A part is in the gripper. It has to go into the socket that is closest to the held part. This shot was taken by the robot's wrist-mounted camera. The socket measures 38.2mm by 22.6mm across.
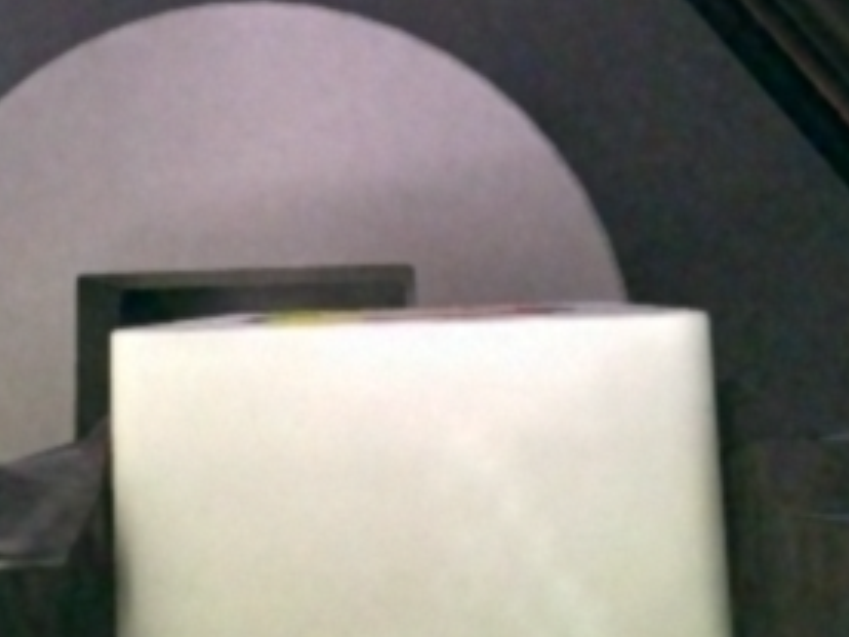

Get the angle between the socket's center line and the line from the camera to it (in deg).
6°

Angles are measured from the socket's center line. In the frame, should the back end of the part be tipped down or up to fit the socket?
up

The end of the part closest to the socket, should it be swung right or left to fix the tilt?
It should be swung left.

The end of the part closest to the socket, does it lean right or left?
It leans right.

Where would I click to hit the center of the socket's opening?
(246, 370)

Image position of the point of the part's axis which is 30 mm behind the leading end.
(417, 480)

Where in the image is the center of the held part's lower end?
(421, 417)

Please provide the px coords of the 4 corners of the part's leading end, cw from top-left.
(229, 314), (611, 301), (626, 526), (236, 531)

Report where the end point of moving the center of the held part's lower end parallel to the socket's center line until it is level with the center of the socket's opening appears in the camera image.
(412, 410)

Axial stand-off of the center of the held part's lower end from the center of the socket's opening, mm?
Hard to tell from nearly end-on: roughly 5 to 17 mm. A side view would help.

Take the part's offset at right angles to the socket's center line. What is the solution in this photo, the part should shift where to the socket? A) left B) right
A

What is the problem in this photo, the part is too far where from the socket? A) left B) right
B

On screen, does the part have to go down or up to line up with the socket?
Up

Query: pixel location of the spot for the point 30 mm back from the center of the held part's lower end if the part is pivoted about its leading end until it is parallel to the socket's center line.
(452, 440)

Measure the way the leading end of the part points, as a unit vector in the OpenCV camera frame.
[0.12, 0.09, 0.99]
